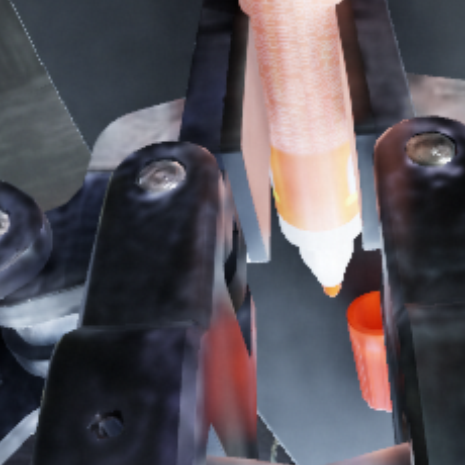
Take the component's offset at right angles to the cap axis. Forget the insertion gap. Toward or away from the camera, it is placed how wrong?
Too far away from the camera

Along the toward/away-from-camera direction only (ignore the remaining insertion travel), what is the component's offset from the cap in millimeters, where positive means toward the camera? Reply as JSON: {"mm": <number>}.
{"mm": -2.6}

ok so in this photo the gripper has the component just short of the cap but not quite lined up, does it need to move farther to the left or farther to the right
farther to the right

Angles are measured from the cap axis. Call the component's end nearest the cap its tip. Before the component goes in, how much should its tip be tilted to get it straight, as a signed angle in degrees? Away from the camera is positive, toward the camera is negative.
-14°

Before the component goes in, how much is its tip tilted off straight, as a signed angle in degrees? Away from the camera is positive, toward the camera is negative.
+14°
